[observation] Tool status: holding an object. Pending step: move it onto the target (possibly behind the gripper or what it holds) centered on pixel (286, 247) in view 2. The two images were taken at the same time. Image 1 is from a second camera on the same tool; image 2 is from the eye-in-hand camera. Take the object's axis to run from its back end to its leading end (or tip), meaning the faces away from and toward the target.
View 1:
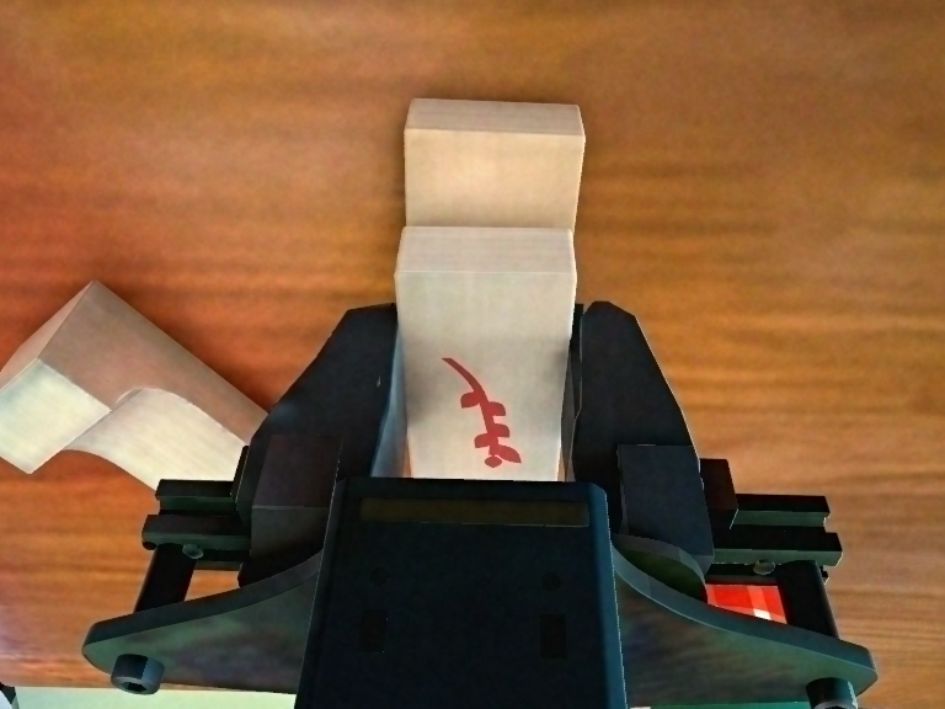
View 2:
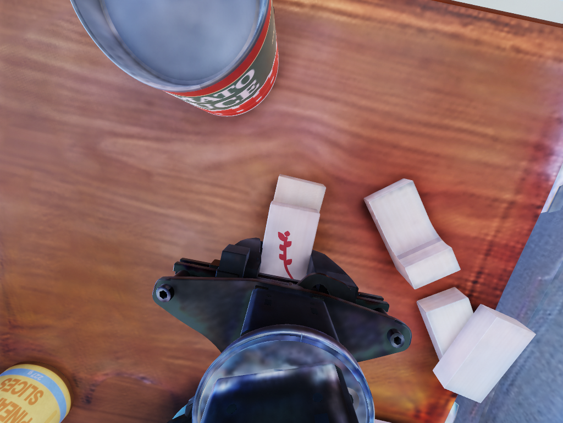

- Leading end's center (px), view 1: [485, 357]
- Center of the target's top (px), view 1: [484, 345]
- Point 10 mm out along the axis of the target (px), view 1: [483, 377]
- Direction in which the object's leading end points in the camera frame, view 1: [0.03, -0.66, 0.75]
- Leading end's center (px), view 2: [285, 249]
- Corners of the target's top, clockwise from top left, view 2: [278, 175], [327, 186], [292, 310], [249, 301]
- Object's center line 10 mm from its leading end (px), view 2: [285, 255]
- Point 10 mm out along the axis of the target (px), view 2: [285, 253]
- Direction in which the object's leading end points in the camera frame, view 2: [0.02, -0.18, 0.98]
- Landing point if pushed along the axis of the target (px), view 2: [285, 247]
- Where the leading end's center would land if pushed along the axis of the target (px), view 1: [486, 344]
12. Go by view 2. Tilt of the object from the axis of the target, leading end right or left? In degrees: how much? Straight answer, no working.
Left, 1°
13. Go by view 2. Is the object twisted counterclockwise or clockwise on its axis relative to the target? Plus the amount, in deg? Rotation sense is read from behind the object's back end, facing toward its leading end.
Counterclockwise, 2°
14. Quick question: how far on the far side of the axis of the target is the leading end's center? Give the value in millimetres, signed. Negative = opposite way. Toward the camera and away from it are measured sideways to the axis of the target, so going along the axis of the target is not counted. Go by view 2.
0
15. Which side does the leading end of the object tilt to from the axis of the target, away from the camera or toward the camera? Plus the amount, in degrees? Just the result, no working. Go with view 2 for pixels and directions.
Away, 3°
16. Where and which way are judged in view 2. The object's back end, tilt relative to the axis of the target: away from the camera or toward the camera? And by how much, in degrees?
Toward, 3°
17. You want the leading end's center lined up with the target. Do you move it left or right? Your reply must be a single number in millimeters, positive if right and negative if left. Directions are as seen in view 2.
0
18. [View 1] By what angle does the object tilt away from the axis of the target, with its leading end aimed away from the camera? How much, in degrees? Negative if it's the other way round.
-3
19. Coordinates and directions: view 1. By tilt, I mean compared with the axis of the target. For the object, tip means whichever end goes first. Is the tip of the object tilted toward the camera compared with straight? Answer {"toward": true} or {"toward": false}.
{"toward": true}
